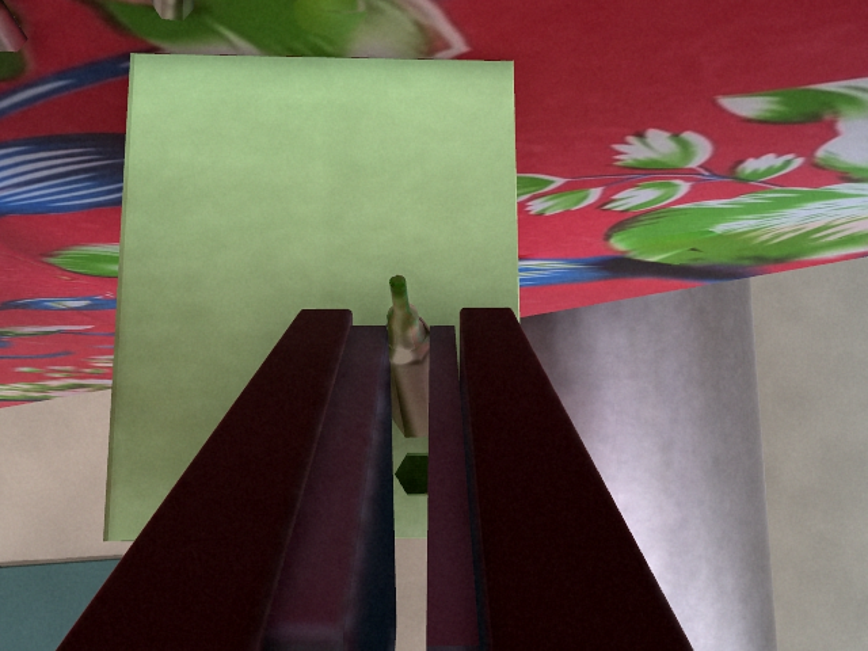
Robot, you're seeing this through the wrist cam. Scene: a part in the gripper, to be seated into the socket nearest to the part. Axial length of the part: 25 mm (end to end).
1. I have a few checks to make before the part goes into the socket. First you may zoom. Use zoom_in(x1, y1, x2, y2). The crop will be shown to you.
zoom_in(310, 280, 610, 580)
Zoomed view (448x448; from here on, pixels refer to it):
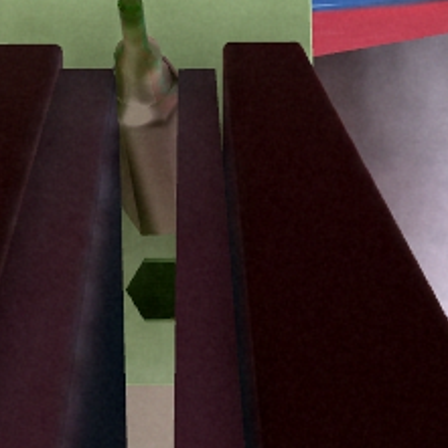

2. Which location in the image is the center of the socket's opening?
[164, 289]

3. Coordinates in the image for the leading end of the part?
[160, 210]

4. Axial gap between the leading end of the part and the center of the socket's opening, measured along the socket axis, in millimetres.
Can't tell exactly when looking along the axis: roughly 19 to 31 mm. A side view would settle it.

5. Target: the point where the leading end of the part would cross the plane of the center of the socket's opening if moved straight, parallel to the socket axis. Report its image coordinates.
[147, 231]

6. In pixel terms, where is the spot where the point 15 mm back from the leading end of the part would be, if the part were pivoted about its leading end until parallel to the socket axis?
[172, 192]

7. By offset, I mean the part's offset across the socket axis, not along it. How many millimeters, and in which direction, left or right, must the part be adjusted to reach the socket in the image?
1 mm, right

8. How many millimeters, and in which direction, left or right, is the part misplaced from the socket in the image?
1 mm, left

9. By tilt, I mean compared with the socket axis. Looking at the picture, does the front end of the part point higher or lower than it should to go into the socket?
lower

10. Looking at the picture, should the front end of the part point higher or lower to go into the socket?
higher

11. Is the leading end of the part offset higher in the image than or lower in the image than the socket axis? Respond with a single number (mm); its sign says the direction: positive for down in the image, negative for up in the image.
-5

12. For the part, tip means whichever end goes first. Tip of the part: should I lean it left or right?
Left.
